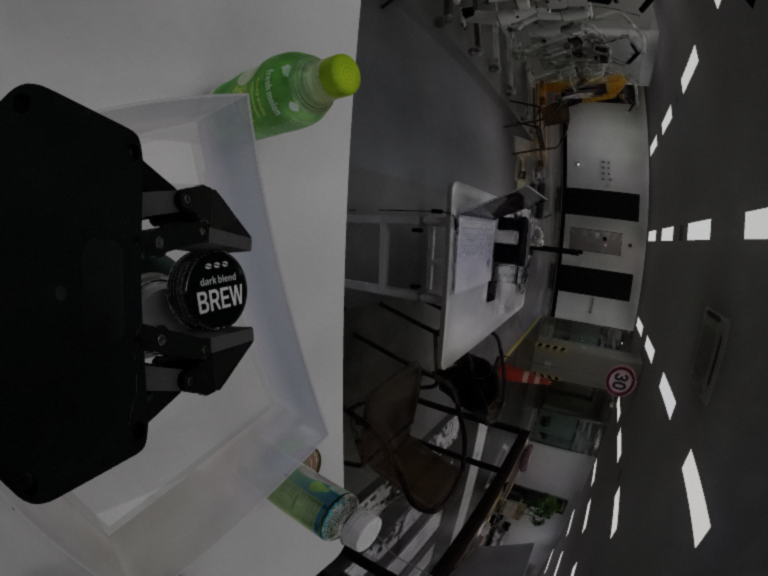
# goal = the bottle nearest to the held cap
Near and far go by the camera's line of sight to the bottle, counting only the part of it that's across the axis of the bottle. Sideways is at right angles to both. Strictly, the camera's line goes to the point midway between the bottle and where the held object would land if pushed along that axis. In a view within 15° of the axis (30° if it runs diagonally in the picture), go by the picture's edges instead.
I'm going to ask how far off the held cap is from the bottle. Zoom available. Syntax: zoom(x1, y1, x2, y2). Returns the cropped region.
zoom(110, 190, 300, 380)
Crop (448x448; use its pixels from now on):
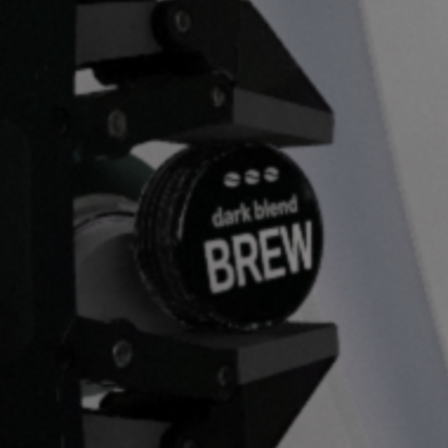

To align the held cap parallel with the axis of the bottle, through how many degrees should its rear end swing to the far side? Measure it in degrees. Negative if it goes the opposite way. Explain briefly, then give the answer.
Leading end at (208, 237)
10 mm back along its center line: (234, 236)
If it were straight, that would be at (229, 244)
The difference has a component of 1.3 px to the far side
At about 4.32 px/mm, that's 1.3 / 4.32 = 0.3 mm
Its rear end leans asin(0.3 / 10) = 2° that way, so its leading end points to the near side
Final answer: -2

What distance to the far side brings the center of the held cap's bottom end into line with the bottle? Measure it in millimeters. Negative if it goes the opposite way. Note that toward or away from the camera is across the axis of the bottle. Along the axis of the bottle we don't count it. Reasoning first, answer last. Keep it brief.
Leading end at (208, 237), bottle at (136, 311)
Gap along the axis ≈ 7.6 mm
Pushed straight on, it lands at (194, 231)
Its miss has a component of 20.1 px to the far side
Scale that way ≈ 4.12 px/mm
Offset = 20.1 / 4.12 = 4.9 mm
Final answer: -4.9

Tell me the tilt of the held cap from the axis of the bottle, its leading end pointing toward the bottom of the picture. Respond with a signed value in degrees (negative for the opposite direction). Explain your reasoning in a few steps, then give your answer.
Leading end at (208, 237)
10 mm back along its center line: (234, 236)
If it were straight, that would be at (229, 244)
The difference has a component of 9.8 px toward the top of the picture
At about 5.0 px/mm, that's 9.8 / 5.0 = 2.0 mm
Its rear end leans asin(2.0 / 10) = 12° that way, so its leading end points toward the bottom of the picture
Final answer: 12
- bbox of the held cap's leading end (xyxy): [130, 145, 279, 328]
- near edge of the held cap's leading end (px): (137, 196)
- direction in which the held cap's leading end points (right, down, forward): [-0.89, 0.02, 0.46]
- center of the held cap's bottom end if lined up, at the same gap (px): (149, 320)
